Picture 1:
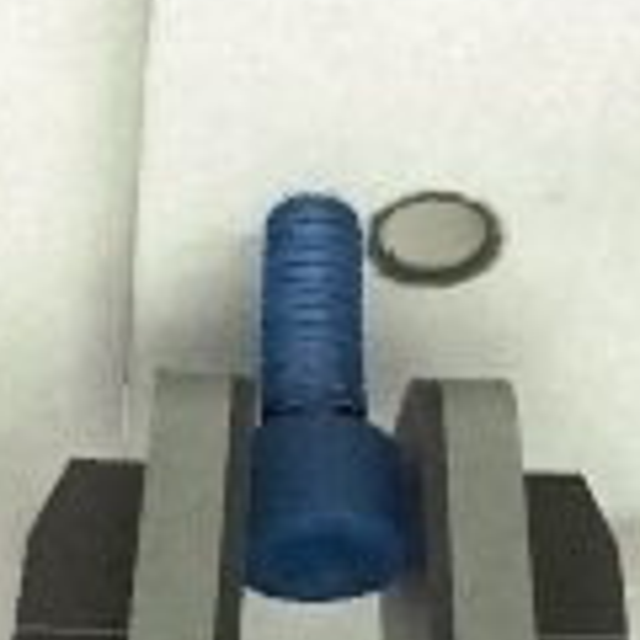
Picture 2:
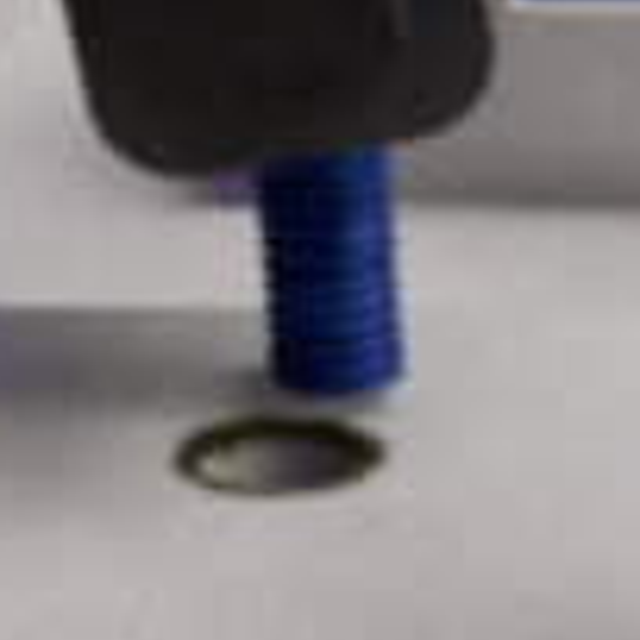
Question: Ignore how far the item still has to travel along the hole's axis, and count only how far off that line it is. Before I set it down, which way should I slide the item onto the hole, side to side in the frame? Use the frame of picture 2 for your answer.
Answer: Left

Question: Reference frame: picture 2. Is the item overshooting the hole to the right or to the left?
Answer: right

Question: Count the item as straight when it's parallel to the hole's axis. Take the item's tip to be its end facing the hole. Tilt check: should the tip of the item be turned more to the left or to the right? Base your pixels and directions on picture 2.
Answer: left

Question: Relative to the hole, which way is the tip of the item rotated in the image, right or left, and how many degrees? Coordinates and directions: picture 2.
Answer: Right, 3.6 degrees

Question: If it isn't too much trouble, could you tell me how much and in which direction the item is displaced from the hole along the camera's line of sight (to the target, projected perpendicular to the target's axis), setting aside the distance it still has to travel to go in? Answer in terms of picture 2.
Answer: 10 mm away from the camera

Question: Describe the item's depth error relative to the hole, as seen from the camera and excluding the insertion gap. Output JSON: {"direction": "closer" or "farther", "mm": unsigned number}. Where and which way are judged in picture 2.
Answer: {"direction": "farther", "mm": 10}

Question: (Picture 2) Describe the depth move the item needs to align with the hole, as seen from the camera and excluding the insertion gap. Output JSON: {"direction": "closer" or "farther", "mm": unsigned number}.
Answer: {"direction": "closer", "mm": 10}
